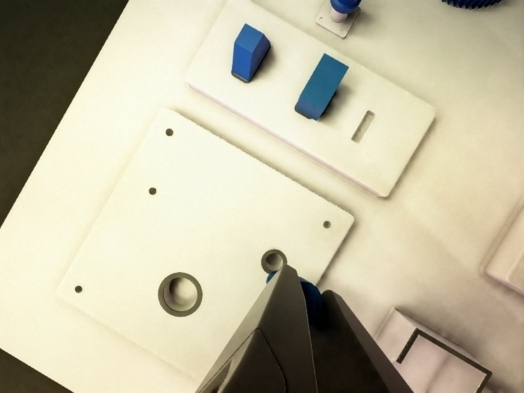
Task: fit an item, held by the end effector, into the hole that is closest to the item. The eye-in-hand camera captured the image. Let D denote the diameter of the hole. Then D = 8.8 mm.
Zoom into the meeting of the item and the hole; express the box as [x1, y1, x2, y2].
[230, 230, 330, 330]
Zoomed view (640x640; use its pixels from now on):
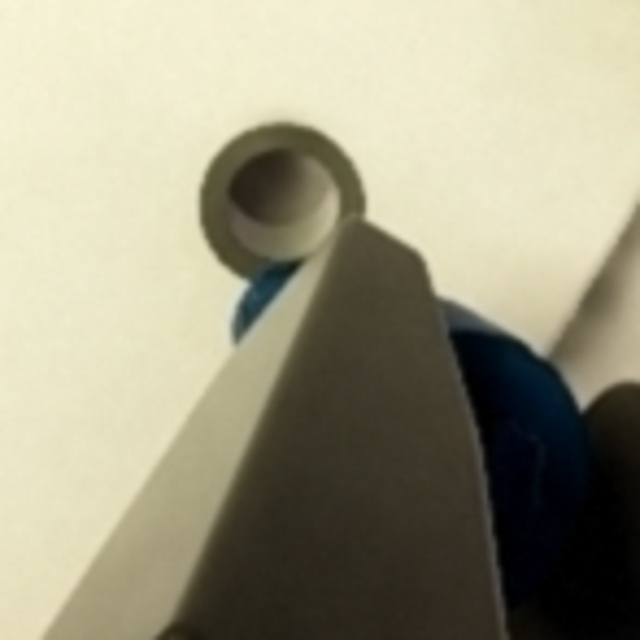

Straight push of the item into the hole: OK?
Not yet. Swing the item's tail end 13° left and 5° to the far side, pivoting on its leading end. Then push it straight in.

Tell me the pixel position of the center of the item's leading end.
(293, 327)

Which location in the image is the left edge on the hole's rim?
(224, 211)

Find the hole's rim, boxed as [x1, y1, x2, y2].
[225, 149, 339, 263]

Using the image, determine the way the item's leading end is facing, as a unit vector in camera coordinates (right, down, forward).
[-0.20, 0.10, 0.97]

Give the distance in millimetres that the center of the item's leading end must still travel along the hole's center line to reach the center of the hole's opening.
26.2 mm

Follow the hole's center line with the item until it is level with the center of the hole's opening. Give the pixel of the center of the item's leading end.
(281, 209)
